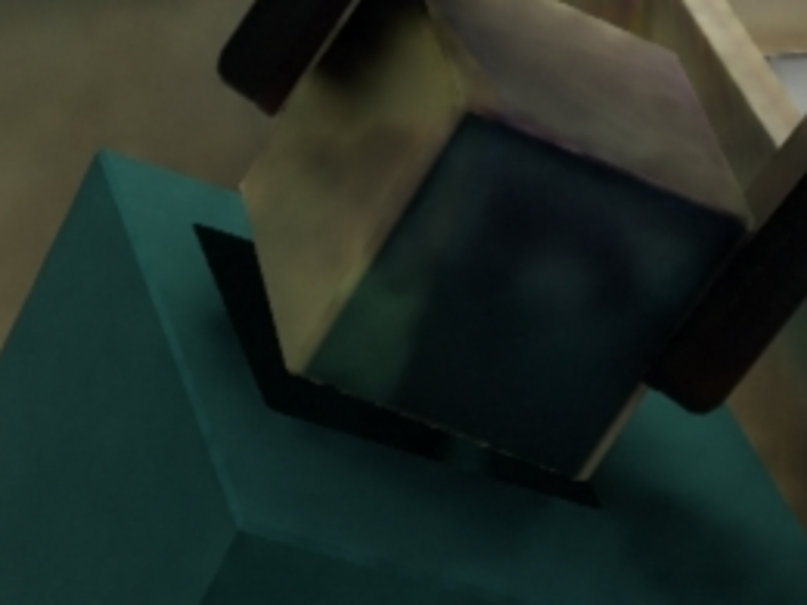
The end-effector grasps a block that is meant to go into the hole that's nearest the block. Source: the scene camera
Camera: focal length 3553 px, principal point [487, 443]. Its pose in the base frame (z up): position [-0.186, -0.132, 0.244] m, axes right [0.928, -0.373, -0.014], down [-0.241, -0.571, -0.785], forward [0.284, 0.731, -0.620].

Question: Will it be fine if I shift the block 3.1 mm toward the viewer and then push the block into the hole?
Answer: Not yet. That move goes the wrong way. Swing the block's rear end 4° to the left and 3° away from the viewer, pivoting on its leading end. Twist it 2° anticlockwise, as seen from its rear end. Move the block 3.1 mm away from the viewer. Then push it straight in.
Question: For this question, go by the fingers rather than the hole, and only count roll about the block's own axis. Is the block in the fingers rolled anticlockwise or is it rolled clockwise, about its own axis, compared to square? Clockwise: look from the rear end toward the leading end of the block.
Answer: Anticlockwise
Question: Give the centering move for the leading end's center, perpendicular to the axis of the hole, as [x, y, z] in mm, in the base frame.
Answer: [1.6, 2.5, -1.0]
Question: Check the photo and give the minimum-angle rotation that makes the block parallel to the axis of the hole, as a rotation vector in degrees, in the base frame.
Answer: [-4, -2, 2]
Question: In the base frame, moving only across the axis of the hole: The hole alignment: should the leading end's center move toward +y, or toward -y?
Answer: +y
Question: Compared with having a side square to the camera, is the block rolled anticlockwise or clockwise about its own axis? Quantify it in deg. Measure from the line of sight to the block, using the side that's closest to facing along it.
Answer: Anticlockwise, 26°
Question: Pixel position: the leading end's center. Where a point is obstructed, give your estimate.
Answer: [407, 334]
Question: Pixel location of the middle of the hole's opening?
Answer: [393, 363]
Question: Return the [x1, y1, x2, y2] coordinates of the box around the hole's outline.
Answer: [190, 220, 604, 512]
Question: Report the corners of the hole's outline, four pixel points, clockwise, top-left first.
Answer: [190, 220], [504, 323], [604, 512], [267, 409]
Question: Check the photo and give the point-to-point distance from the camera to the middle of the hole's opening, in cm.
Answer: 30.5 cm
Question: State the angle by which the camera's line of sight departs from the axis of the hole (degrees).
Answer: 68°
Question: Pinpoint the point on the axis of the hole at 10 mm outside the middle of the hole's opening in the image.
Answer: [445, 266]
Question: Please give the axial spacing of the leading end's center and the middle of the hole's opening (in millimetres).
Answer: 4.2 mm
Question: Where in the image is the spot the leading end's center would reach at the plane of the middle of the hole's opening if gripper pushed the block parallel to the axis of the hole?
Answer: [386, 375]
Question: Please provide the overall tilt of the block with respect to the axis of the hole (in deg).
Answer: 5°
